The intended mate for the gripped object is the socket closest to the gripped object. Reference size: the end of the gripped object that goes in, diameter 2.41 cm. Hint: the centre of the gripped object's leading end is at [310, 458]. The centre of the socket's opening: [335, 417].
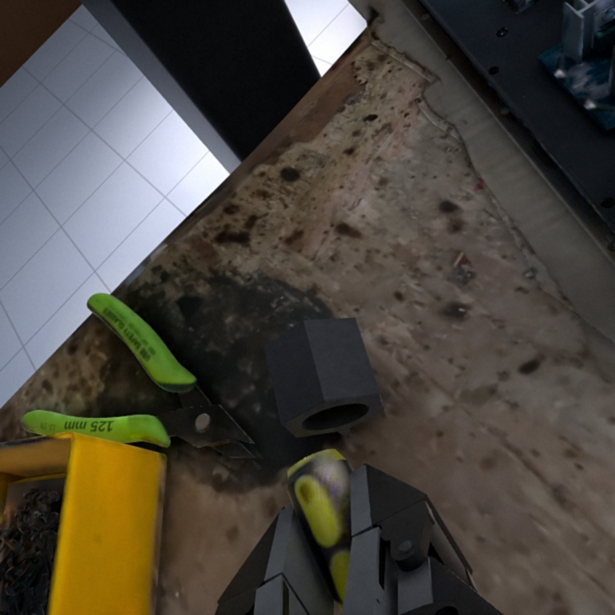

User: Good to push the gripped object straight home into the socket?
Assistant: No. Tilt the gripped object's back end 10 deg left, pivoting on its leading end. Move the gripped object 12.2 mm right and 7.2 mm closer to the camera. Then push it straight in.
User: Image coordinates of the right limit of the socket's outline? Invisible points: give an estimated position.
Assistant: [369, 408]
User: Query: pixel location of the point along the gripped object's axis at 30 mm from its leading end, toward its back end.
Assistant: [347, 542]
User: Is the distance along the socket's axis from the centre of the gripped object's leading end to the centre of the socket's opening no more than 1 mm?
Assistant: No
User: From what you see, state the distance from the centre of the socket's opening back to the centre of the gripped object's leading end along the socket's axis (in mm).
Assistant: 9.8 mm
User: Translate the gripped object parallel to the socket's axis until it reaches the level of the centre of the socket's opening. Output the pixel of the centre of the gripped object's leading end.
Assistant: [304, 431]
